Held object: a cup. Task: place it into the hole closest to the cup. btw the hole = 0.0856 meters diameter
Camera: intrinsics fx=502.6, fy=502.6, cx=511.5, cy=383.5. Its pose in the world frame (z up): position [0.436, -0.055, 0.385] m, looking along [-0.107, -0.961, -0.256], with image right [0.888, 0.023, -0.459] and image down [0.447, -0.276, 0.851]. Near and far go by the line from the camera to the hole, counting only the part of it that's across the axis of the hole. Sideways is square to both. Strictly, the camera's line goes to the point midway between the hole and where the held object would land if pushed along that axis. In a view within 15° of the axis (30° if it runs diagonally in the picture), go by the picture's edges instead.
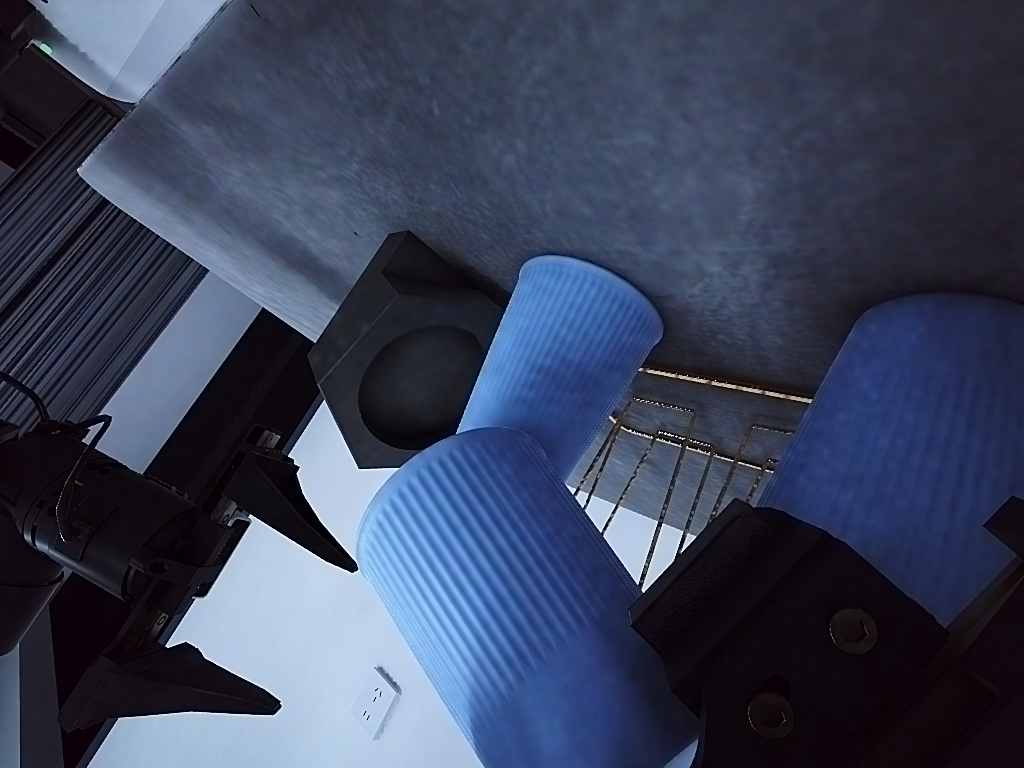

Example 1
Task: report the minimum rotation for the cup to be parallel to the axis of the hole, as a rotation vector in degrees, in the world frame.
[0, -2, 4]
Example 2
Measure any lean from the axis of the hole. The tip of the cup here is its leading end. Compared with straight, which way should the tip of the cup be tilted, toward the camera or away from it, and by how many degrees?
Away from the camera, 4°
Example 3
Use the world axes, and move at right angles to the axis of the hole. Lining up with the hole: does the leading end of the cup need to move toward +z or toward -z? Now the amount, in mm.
10.8 mm -z
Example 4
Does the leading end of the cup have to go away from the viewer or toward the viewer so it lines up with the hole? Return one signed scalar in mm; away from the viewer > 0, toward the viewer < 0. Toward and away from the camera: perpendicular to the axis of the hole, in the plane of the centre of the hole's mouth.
20.9
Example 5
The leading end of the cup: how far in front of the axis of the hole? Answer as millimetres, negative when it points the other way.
20.9
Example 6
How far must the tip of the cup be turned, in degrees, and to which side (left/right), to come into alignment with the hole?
3 degrees, right
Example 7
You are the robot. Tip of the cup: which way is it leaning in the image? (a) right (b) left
b
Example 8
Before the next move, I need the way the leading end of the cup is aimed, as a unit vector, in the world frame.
[-0.75, -0.56, -0.36]
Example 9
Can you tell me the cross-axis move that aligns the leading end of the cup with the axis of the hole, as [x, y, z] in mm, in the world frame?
[20.6, -16.6, -10.8]
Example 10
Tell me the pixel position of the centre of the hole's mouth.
[430, 391]
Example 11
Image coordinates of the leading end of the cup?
[460, 514]
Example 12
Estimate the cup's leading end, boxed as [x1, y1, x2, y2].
[354, 425, 547, 593]
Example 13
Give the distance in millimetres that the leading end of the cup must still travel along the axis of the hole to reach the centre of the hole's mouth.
112.3 mm
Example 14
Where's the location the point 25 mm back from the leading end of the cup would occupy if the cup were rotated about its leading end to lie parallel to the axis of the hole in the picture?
[486, 560]
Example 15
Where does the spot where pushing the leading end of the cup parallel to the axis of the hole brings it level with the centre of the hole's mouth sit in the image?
[385, 383]
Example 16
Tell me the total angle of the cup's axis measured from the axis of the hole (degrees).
5
